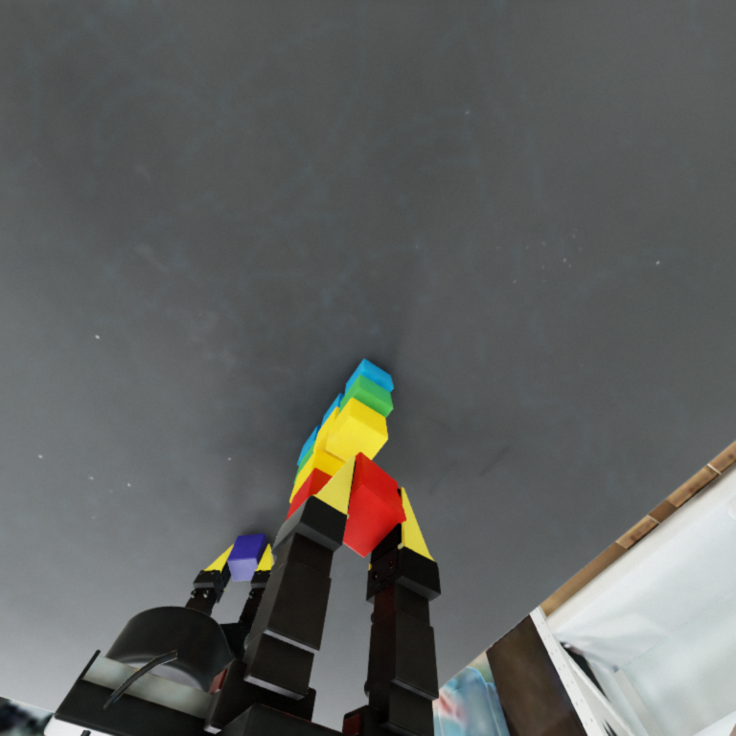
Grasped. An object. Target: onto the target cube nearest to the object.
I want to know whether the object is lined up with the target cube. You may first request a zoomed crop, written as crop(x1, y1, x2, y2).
crop(230, 350, 430, 550)
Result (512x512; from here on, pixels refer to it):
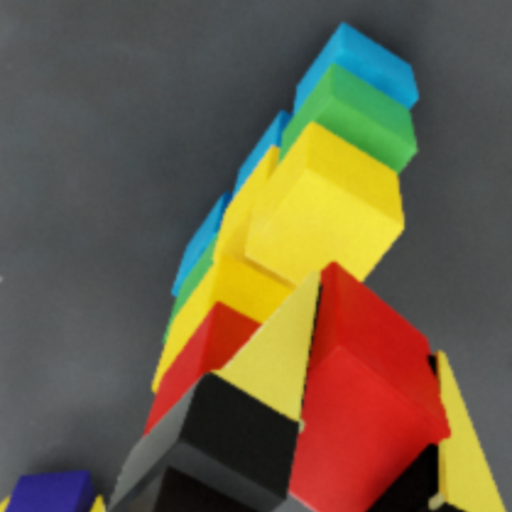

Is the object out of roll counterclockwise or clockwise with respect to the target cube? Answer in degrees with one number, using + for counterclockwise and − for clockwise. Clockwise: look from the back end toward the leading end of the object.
-10.8

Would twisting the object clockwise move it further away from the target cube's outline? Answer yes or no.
Yes

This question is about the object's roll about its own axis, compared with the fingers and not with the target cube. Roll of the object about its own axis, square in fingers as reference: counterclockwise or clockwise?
Clockwise

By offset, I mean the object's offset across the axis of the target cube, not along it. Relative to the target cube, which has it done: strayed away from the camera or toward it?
away

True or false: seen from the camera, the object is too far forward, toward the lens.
False

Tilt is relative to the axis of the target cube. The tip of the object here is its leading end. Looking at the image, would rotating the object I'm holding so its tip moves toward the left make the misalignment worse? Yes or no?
Yes
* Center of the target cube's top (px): (324, 241)
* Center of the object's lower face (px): (334, 342)
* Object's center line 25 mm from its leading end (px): (340, 424)
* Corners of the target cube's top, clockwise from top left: (306, 167), (407, 227), (340, 311), (241, 256)
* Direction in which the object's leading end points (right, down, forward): [-0.07, -0.26, 0.96]
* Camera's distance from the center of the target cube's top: 20.2 cm
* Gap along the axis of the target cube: 28.2 mm
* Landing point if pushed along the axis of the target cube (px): (335, 267)
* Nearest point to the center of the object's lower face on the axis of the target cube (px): (321, 313)
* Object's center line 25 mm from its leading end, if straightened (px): (332, 430)
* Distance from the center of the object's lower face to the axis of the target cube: 8.1 mm
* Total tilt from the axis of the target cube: 4.4°
